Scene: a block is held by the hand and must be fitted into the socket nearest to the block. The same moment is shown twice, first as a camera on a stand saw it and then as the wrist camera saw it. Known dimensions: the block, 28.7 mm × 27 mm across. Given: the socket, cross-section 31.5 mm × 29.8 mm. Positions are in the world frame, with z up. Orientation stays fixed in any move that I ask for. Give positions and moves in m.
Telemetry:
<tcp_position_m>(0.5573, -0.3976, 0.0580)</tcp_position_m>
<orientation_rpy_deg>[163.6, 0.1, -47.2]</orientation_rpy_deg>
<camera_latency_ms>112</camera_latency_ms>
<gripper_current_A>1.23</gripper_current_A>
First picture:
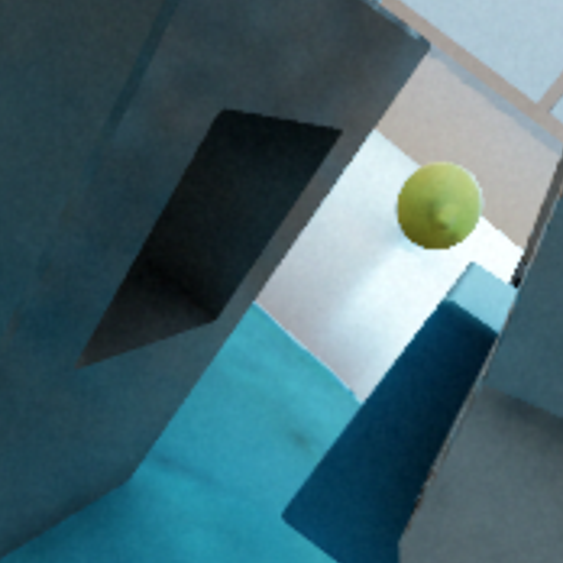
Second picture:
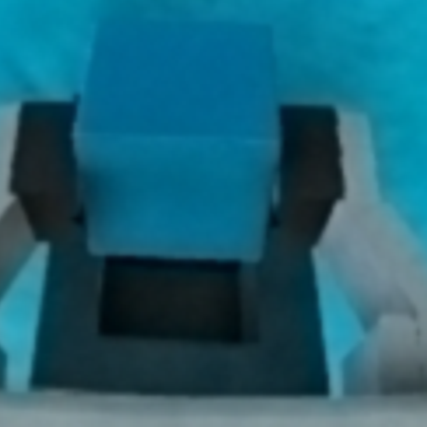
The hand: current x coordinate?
0.5573 m
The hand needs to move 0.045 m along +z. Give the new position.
(0.5573, -0.3976, 0.1030)
